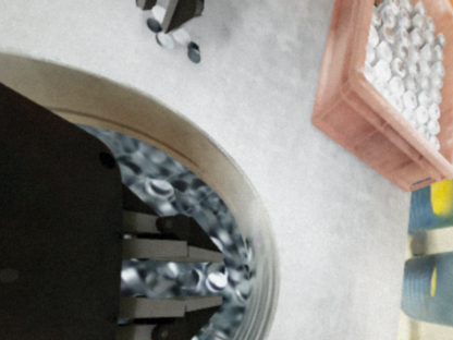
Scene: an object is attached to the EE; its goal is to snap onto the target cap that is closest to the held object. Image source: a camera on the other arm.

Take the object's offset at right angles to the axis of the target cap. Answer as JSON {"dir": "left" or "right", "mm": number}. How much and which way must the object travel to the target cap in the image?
{"dir": "right", "mm": 4.2}

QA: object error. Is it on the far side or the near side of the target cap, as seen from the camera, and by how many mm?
Far side, 5.9 mm

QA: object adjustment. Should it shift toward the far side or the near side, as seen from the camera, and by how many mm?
Near side, 5.9 mm

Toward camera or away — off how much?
5.9 mm away from the camera.
